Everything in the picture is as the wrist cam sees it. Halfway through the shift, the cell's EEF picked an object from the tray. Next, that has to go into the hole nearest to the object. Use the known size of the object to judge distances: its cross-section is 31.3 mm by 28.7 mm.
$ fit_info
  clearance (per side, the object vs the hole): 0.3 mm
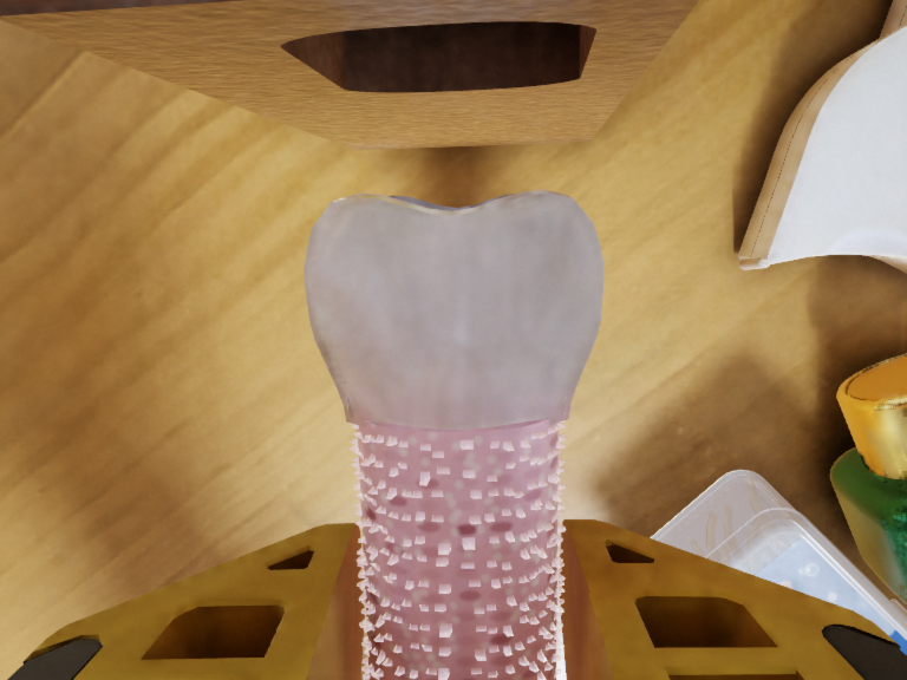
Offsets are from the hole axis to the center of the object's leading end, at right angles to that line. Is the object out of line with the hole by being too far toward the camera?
Yes
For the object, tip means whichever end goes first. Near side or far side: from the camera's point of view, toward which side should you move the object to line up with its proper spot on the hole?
Far side
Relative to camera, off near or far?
Near
